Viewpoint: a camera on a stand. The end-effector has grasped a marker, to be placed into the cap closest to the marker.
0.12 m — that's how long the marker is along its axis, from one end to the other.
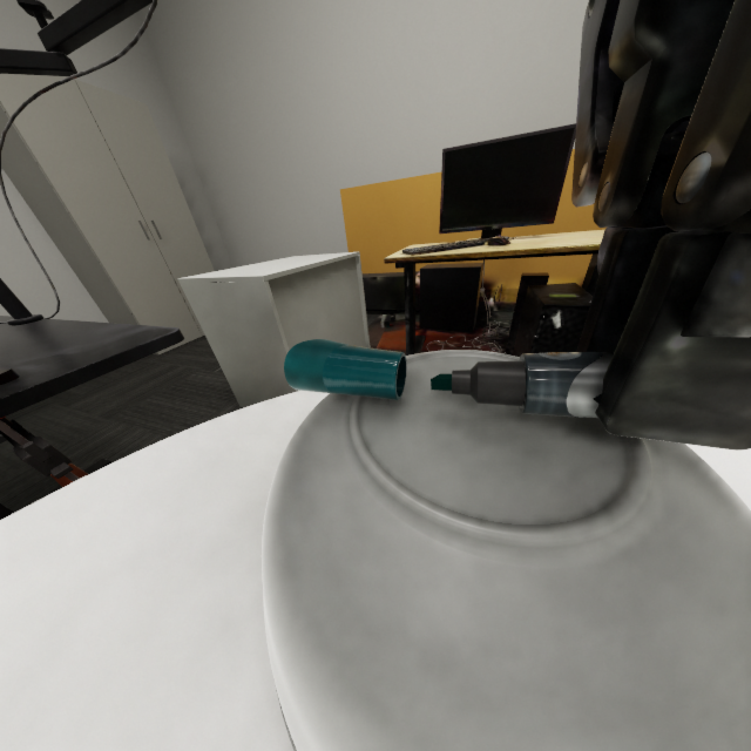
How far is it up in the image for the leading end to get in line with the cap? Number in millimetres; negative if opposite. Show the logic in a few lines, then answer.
Leading end at [431, 382], cap at [401, 376]
Gap along the axis ≈ 10.3 mm
Pushed straight in, it lands at [399, 378]
Its miss has a component of 2.6 px down in the image
Scale that way ≈ 3.02 px/mm
Offset = 2.6 / 3.02 = 0.9 mm
Final answer: 0.9

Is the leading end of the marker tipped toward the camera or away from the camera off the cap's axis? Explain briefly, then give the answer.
If it were straight, the marker would be seen about 85° from end-on
It's seen about 80° from end-on
Its back end leans 85 - 80 = 5° toward the camera, so its leading end points away from the camera
Final answer: Away

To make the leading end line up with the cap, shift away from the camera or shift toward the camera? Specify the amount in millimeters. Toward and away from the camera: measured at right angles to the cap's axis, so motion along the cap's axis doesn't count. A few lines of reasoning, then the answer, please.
Leading end at [431, 382], cap at [401, 376]
Gap along the axis ≈ 10.3 mm
Pushed straight in, it lands at [399, 378]
Its miss has a component of 1.9 px toward the camera
Scale that way ≈ 0.65 px/mm
Offset = 1.9 / 0.65 = 2.9 mm
Final answer: Away, 2.9 mm

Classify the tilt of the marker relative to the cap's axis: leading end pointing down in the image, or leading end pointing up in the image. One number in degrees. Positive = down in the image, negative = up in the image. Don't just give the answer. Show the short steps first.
Leading end at [431, 382]
30 mm back along its center line: [547, 385]
If it were straight, that would be at [544, 395]
The difference has a component of 10.9 px up in the image
At about 3.74 px/mm, that's 10.9 / 3.74 = 2.9 mm
Its back end leans asin(2.9 / 30) = 6° that way, so its leading end points down in the image
Final answer: 6
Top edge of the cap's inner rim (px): [403, 356]
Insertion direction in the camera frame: [-0.94, -0.11, 0.31]
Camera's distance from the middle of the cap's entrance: 8.1 cm
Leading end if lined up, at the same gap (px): [432, 380]
